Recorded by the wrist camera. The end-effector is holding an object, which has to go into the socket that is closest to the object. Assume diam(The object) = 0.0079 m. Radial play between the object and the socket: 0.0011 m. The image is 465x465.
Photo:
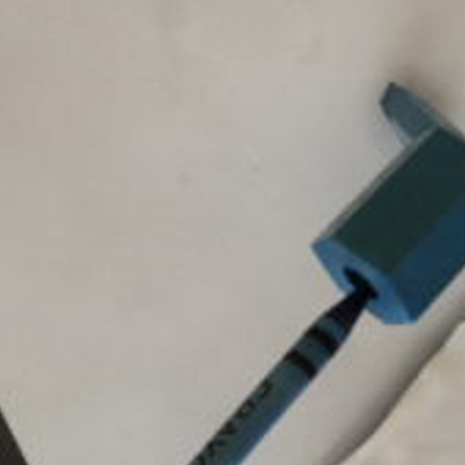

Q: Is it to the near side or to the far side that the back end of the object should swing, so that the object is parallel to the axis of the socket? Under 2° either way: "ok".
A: Far side
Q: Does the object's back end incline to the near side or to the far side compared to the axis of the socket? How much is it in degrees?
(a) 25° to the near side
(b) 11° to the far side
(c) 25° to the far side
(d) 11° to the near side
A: d
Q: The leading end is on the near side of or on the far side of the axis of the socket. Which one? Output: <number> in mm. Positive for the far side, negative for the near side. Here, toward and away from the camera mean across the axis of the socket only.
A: 0.2
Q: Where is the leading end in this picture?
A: (365,291)
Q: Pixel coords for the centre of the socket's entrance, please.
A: (360,283)
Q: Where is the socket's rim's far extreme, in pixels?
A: (355,288)
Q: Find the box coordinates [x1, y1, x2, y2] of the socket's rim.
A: [342, 267, 378, 300]
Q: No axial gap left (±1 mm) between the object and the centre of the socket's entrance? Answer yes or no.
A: Yes
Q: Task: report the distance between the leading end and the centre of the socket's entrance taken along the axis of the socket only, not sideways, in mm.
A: 0.4 mm
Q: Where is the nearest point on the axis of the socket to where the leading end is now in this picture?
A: (359,285)
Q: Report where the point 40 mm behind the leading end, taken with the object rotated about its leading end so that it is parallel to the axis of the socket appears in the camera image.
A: (241,424)
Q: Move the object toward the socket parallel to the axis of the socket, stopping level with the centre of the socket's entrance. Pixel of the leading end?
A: (366,289)
